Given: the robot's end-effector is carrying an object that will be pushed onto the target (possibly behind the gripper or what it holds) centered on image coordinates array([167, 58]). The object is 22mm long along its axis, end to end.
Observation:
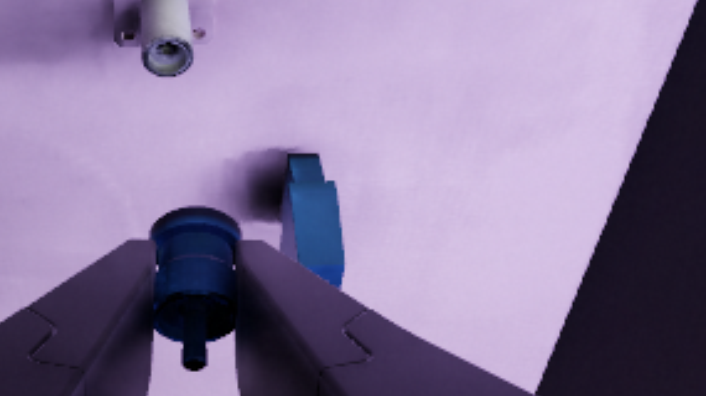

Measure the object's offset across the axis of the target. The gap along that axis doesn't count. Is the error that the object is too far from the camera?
Yes
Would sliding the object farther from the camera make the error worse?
Yes
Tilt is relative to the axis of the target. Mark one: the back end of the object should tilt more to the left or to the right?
right
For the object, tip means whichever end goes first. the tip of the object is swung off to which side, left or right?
right
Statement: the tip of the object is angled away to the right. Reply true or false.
true
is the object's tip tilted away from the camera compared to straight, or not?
no
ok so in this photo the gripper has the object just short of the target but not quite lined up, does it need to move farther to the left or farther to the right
farther to the left
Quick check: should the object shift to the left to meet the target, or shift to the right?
It should shift to the left.
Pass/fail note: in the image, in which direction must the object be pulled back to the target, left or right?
Left
